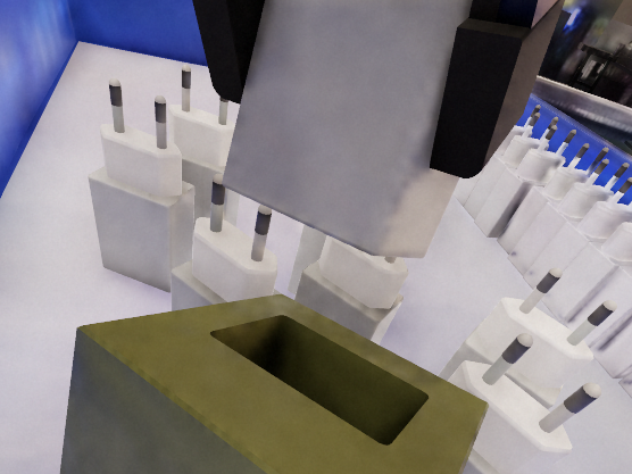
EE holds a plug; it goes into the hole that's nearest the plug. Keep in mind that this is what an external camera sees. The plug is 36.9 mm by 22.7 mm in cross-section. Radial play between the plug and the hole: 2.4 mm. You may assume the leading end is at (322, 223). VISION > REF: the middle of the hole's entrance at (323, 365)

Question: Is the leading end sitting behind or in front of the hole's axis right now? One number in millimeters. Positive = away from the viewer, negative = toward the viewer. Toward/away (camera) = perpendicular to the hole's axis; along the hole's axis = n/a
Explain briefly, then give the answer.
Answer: Leading end at (322, 223), hole at (323, 365)
Gap along the axis ≈ 26.9 mm
Pushed straight in, it lands at (283, 342)
Its miss has a component of 8.2 px away from the viewer
Scale that way ≈ 1.96 px/mm
Offset = 8.2 / 1.96 = 4.2 mm
Answer: 4.2

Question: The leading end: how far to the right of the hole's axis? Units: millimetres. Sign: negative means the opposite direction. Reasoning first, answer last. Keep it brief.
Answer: Leading end at (322, 223), hole at (323, 365)
Gap along the axis ≈ 26.9 mm
Pushed straight in, it lands at (283, 342)
Its miss has a component of 45.3 px to the left
Scale that way ≈ 4.65 px/mm
Offset = 45.3 / 4.65 = 9.7 mm
Answer: -9.7

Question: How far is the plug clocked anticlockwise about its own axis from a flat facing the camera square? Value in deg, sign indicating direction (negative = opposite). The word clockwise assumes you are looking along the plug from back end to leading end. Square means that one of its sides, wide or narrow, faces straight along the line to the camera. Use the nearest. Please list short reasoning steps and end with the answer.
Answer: Across its leading end, its midline runs from (257, 194) to (402, 259)
Square to the camera, that would run from (232, 191) to (409, 254)
So it's rolled about 34° clockwise
Answer: -34

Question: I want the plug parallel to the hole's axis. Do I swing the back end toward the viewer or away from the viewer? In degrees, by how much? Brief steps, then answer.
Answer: If it were straight, the plug would be seen about 83° from end-on
It's seen about 83° from end-on
Its back end leans 83 - 83 = 0°
Answer: 0°

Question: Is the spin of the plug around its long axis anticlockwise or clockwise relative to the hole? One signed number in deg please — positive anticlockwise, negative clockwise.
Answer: -5

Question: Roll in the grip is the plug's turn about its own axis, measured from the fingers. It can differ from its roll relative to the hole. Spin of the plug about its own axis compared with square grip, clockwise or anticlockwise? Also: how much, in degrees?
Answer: 8° clockwise
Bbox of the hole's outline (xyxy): [206, 314, 430, 448]
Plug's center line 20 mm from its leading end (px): (359, 114)
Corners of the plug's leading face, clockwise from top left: (217, 185), (290, 201), (425, 261), (373, 258)
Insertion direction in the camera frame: [-0.31, 0.88, 0.35]
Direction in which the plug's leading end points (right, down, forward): [-0.32, 0.88, 0.35]
